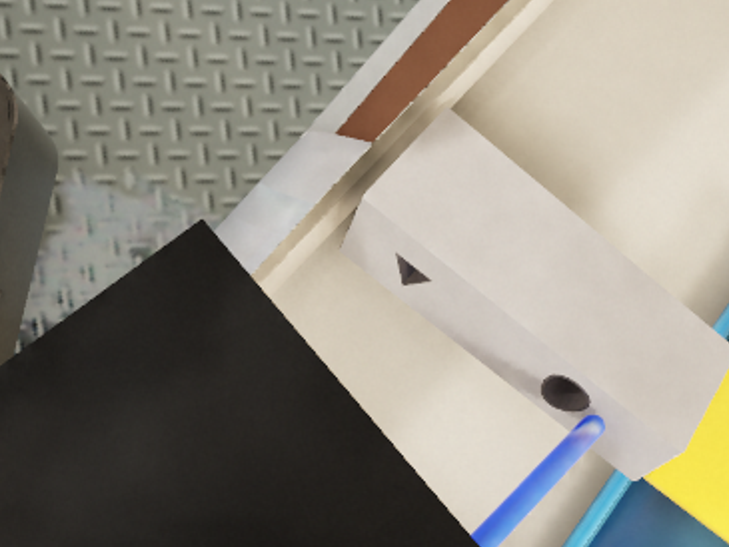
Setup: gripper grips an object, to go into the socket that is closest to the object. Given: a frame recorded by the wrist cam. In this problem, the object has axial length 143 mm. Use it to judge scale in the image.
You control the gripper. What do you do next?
Swing the object's rear end 9.0° right and 8.6° farther from the camera, pivoting on its leading end. Shift the object 1.0 cm left. Then slide it straight in.
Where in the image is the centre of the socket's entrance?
[564, 395]
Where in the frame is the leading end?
[596, 421]
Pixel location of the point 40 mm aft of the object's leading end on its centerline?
[499, 524]
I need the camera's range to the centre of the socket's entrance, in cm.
21.9 cm
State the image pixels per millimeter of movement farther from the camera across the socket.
2.4
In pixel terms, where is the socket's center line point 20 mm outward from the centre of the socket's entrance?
[523, 457]
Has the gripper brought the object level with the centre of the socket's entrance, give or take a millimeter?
yes
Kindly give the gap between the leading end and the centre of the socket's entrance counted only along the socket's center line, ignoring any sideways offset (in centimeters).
0.0 cm
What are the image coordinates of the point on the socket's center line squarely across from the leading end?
[563, 396]
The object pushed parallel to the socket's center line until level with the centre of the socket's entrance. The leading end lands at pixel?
[597, 419]
